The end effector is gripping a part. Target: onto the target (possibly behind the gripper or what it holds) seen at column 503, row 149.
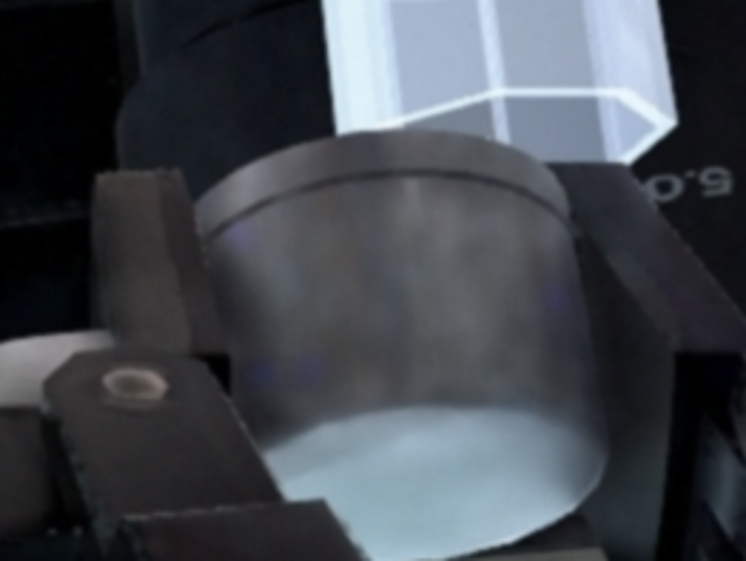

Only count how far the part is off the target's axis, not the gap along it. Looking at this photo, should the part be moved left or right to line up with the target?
It should be moved right.
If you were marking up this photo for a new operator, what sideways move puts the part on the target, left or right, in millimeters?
Right, 11.7 mm
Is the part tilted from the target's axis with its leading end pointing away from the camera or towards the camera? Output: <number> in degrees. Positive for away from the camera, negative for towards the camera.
+14
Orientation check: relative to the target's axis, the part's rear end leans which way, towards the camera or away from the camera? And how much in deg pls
Towards, 14°
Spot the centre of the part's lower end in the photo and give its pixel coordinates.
[365, 234]
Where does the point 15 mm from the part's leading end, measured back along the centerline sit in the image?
[390, 393]
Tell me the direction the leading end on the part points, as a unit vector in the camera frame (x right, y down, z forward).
[0.00, -0.84, 0.55]
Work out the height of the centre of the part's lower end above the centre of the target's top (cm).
0.60 cm
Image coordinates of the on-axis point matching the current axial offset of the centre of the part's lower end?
[513, 218]
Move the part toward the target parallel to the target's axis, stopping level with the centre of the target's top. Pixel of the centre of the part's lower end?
[357, 166]
